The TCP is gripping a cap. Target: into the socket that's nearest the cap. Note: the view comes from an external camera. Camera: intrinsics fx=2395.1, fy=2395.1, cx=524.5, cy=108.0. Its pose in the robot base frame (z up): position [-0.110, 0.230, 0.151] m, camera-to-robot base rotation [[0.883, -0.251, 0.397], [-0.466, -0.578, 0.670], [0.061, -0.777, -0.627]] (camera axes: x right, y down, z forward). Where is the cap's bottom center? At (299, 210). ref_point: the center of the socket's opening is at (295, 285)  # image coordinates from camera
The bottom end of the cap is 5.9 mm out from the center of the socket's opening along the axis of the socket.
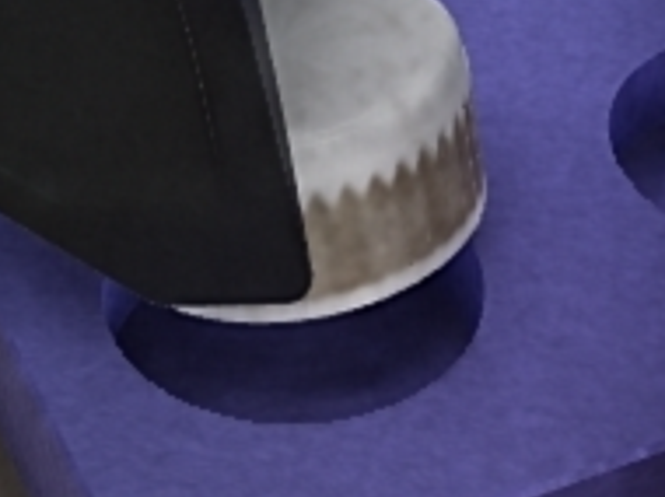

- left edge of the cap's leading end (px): (112, 233)
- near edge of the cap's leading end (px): (295, 323)
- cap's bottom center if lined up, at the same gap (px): (295, 231)

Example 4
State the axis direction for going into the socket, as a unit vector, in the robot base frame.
[0.00, 0.00, -1.00]

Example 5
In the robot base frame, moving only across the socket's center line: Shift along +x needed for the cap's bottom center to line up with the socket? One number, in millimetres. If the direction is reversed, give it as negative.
-1

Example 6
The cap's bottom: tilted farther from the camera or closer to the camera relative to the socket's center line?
closer

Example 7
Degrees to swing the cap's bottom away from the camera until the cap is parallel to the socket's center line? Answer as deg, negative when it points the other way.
+7

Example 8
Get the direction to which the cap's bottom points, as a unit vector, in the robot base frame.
[0.08, -0.18, -0.98]

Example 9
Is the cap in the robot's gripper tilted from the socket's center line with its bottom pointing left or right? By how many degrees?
8° right

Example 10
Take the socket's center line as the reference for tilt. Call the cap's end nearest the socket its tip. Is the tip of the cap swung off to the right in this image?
Yes.

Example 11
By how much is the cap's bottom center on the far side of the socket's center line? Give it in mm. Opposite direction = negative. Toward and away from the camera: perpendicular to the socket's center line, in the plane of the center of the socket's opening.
+2

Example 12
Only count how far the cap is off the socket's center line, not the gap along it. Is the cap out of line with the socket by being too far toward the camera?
No
